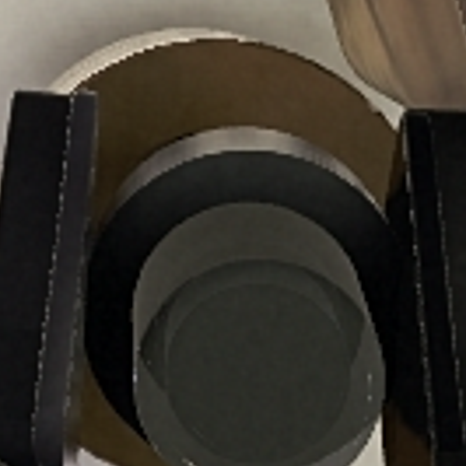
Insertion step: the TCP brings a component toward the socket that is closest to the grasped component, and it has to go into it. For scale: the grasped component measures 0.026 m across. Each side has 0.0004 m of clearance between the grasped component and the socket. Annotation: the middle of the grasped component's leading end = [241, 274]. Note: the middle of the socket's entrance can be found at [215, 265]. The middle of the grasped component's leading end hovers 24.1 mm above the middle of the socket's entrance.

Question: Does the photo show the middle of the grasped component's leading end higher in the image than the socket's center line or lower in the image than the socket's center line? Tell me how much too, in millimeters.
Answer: 3.0 mm higher
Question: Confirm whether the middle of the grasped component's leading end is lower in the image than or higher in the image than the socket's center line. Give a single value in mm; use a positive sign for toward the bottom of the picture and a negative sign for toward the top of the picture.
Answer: -3.0
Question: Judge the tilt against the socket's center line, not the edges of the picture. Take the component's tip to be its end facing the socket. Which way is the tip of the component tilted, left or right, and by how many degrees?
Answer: Right, 5 degrees
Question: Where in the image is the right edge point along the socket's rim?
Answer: [351, 264]
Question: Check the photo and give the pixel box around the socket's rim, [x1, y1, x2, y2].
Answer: [79, 132, 350, 398]
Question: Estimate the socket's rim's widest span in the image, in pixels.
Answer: 273
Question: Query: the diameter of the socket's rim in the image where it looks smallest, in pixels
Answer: 265
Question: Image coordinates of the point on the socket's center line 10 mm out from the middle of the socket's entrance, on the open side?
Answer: [226, 282]
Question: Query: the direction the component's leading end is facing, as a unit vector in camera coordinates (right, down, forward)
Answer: [0.01, -0.06, 1.00]
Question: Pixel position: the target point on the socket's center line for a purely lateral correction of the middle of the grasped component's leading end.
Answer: [245, 308]
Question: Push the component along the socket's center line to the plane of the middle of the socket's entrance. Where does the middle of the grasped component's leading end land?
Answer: [212, 235]
